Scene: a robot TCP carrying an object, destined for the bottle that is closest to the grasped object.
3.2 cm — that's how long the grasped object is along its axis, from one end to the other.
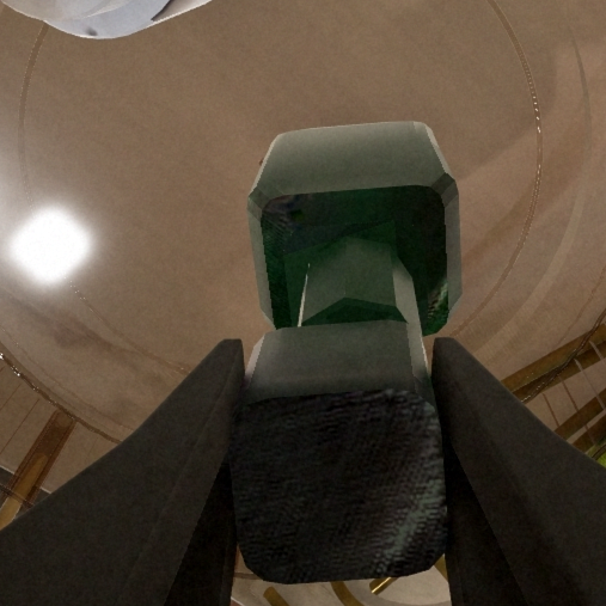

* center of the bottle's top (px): (357, 356)
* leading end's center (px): (342, 404)
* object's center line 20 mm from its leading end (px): (340, 451)
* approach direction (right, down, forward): [0.02, -0.35, 0.94]
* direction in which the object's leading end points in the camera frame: [0.02, -0.11, 0.99]
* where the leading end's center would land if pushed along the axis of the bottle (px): (342, 384)
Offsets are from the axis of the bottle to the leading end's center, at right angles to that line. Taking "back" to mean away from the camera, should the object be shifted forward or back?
forward
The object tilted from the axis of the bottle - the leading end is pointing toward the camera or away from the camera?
away
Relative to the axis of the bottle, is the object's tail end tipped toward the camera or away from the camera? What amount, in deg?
14.0° toward
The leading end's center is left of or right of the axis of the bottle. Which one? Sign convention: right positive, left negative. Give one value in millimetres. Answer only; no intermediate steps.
-2.7
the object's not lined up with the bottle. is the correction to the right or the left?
to the right
